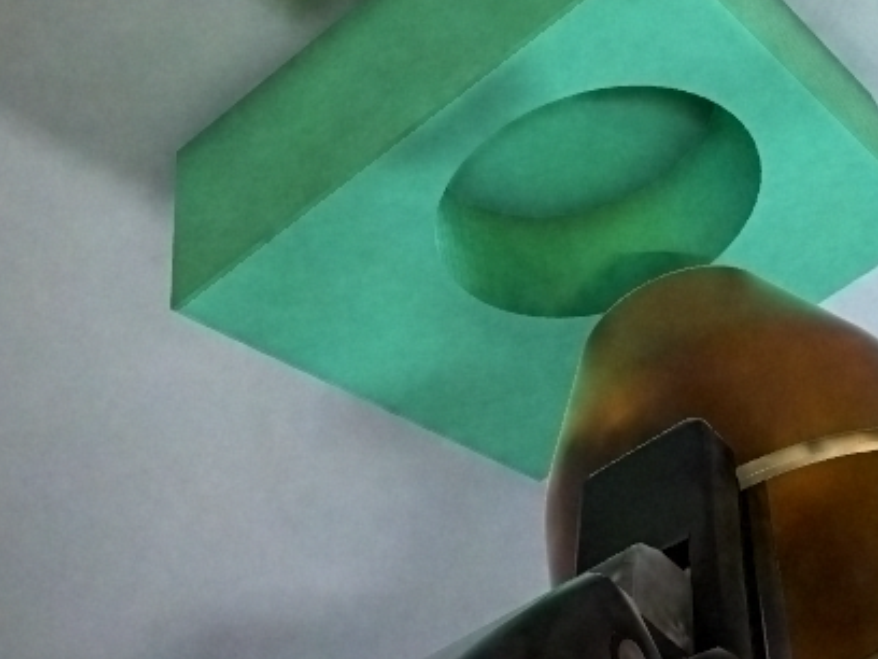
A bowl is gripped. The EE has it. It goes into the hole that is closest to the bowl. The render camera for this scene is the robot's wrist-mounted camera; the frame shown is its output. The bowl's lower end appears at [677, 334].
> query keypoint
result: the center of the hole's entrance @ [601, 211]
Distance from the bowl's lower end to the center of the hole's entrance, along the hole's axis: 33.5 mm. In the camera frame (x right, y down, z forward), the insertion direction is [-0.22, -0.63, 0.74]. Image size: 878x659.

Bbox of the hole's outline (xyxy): [435, 85, 761, 317]
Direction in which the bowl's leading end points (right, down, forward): [-0.29, -0.58, 0.76]
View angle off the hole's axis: 50 degrees
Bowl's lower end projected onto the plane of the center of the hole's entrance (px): [631, 198]
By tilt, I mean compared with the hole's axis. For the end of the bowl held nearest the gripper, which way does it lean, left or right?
right
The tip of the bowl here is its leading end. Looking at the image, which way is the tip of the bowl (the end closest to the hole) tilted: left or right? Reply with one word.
left
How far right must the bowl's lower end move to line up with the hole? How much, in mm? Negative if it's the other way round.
-6.4
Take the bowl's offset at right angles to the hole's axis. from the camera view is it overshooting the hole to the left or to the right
to the right
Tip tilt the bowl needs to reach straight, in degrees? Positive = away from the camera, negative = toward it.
-2°
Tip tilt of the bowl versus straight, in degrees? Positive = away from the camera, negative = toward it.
+2°
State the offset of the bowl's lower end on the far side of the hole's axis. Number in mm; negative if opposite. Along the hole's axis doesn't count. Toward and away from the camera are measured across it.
-1.0
